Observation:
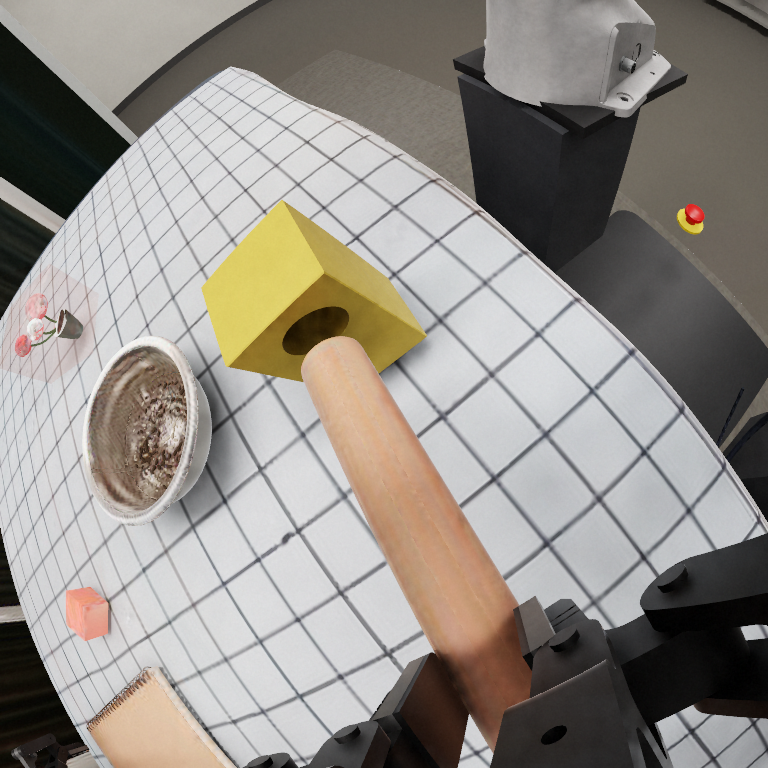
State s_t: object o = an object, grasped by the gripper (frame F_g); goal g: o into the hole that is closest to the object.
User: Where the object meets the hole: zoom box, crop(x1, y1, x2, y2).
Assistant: crop(200, 150, 590, 540)
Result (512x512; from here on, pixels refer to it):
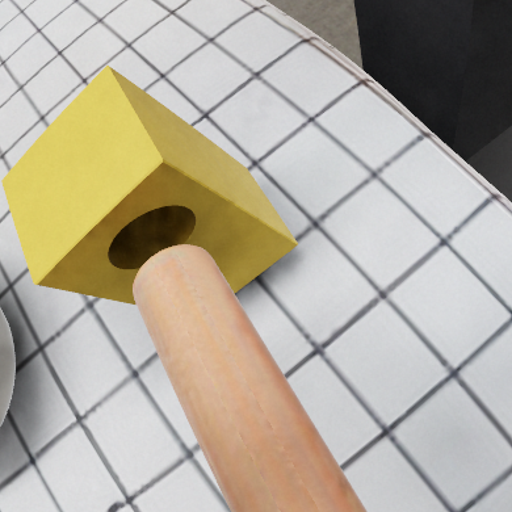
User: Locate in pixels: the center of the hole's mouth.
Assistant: [152, 239]
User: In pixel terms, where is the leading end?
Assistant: [170, 273]
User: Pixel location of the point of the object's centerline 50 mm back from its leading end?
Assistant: [238, 404]
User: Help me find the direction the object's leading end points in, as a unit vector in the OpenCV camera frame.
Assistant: [-0.42, -0.70, 0.58]
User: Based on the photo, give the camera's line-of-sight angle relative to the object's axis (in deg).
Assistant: 47.3°
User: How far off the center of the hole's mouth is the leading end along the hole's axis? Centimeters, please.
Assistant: 1.82 cm
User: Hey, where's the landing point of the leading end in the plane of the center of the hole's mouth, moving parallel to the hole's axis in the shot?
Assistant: [147, 229]
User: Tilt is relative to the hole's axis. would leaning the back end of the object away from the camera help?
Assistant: yes
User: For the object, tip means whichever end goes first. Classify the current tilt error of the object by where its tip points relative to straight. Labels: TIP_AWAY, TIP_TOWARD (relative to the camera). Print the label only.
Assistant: TIP_AWAY
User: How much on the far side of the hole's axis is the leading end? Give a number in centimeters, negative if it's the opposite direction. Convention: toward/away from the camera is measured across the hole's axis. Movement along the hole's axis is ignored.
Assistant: -0.64
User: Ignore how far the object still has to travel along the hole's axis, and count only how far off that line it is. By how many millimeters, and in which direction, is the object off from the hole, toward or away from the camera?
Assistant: 6.4 mm toward the camera
